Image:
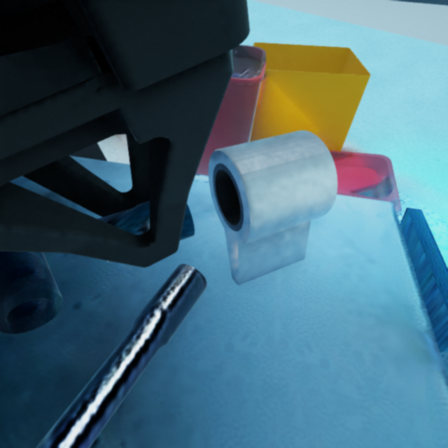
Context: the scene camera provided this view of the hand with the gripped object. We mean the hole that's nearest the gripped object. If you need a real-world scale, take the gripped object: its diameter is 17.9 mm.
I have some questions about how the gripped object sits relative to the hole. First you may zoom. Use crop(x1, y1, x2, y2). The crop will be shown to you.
crop(110, 90, 310, 290)
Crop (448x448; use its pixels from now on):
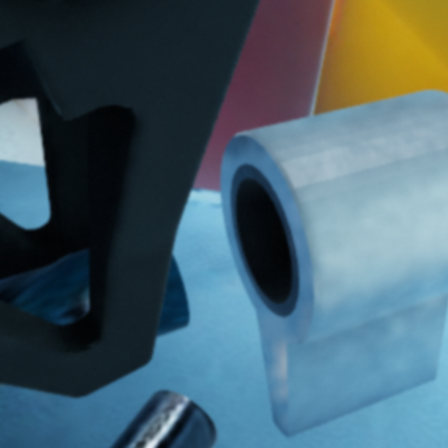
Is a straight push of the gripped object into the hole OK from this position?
Yes. It's lined up and straight, so push it straight in.
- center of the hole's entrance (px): [262, 242]
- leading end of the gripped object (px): [170, 278]
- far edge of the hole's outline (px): [242, 248]
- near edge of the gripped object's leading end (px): [181, 275]
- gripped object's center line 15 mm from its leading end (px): [87, 305]
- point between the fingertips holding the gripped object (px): [95, 331]
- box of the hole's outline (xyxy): [235, 178, 292, 303]
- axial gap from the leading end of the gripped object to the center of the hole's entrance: 17.7 mm
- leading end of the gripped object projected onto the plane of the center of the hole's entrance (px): [261, 251]
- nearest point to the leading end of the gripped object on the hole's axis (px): [170, 268]
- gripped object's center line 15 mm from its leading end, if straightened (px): [86, 302]
